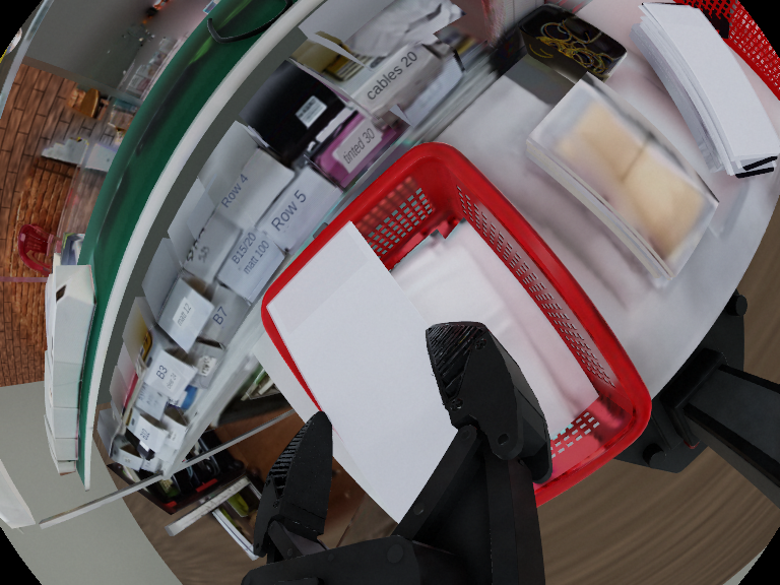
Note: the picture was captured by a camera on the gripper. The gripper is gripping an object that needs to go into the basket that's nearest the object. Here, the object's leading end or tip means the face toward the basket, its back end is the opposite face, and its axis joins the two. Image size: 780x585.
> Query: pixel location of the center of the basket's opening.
(446, 368)
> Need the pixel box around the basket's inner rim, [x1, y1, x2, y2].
[268, 149, 645, 538]
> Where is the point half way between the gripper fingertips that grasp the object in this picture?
(374, 364)
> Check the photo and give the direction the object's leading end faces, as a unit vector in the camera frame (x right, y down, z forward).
[0.40, 0.11, 0.91]
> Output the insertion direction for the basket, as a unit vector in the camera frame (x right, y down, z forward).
[0.33, 0.00, 0.95]
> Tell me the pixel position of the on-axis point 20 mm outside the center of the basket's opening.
(441, 377)
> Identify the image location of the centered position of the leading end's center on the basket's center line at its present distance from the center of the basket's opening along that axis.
(441, 376)
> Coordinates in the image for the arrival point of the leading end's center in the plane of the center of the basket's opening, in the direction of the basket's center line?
(385, 369)
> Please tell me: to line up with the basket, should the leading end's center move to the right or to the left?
right
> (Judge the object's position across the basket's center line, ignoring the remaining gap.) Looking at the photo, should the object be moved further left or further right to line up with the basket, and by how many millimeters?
Further right, 39.1 mm
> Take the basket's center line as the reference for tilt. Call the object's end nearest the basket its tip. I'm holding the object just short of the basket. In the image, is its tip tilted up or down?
Down
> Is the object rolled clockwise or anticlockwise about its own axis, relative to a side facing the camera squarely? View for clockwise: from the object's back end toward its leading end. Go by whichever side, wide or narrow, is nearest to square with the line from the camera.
anticlockwise
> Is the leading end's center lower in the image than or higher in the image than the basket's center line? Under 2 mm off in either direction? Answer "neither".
lower
